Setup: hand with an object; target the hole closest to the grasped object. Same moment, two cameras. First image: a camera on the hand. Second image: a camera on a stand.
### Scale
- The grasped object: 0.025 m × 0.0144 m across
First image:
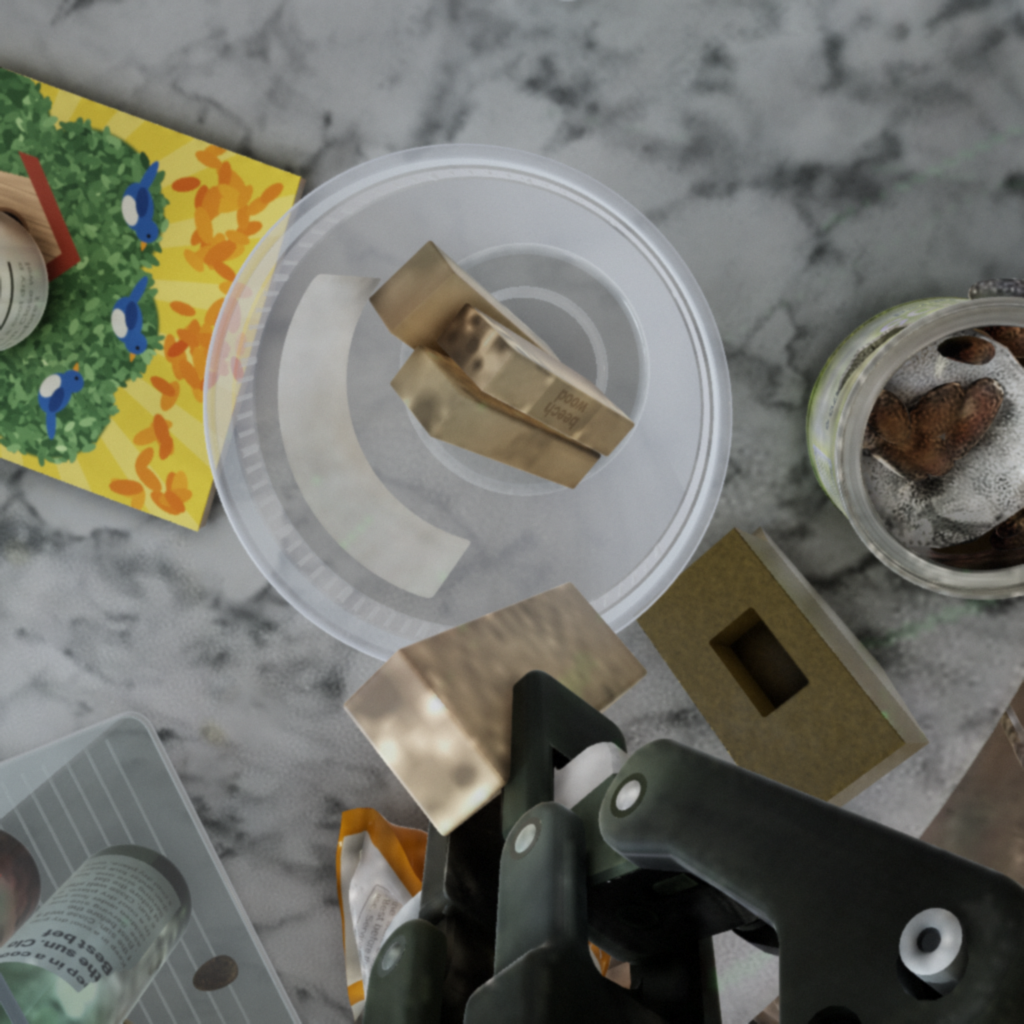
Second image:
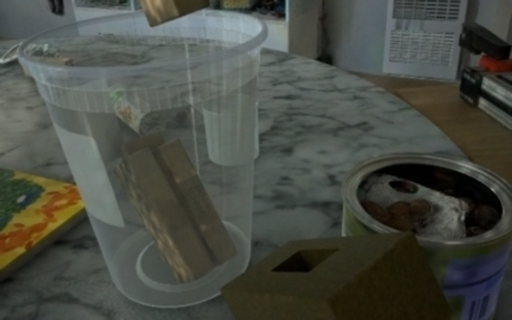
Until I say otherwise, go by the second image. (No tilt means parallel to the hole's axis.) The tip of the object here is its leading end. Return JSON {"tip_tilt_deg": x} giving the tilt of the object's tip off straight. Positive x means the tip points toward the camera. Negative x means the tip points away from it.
{"tip_tilt_deg": -16}
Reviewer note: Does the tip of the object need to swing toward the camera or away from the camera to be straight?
The tip needs to swing 16° toward the camera.
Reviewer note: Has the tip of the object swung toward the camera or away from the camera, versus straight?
The tip has swung 16° away from the camera.
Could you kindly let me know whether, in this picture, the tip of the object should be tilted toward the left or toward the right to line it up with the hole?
The tip should be tilted toward the right.
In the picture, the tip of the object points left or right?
left
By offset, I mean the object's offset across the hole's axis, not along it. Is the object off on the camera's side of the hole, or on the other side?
the camera's side
